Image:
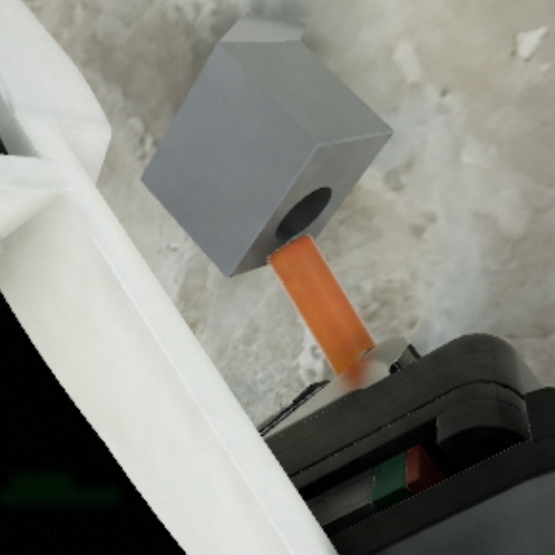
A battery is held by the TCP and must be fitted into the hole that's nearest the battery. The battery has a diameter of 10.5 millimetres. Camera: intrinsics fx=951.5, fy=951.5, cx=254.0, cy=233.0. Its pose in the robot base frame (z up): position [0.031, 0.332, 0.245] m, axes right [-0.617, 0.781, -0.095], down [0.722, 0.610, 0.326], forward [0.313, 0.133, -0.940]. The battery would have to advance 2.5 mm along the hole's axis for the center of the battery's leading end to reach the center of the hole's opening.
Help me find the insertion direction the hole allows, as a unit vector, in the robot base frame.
[0.00, -0.87, -0.49]
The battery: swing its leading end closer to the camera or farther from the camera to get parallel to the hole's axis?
farther
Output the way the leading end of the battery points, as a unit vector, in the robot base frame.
[-0.27, -0.91, -0.33]
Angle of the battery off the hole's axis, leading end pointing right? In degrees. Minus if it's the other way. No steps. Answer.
12
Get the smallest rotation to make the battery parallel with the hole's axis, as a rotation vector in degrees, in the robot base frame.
[9, -8, 14]
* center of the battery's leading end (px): (286, 244)
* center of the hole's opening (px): (303, 214)
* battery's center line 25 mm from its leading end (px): (349, 348)
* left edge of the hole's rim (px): (276, 240)
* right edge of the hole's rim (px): (331, 188)
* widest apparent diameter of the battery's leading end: 50 px
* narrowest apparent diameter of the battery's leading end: 4 px
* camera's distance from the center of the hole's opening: 19.9 cm
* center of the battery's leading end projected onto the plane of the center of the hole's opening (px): (278, 236)
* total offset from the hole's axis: 6.9 mm
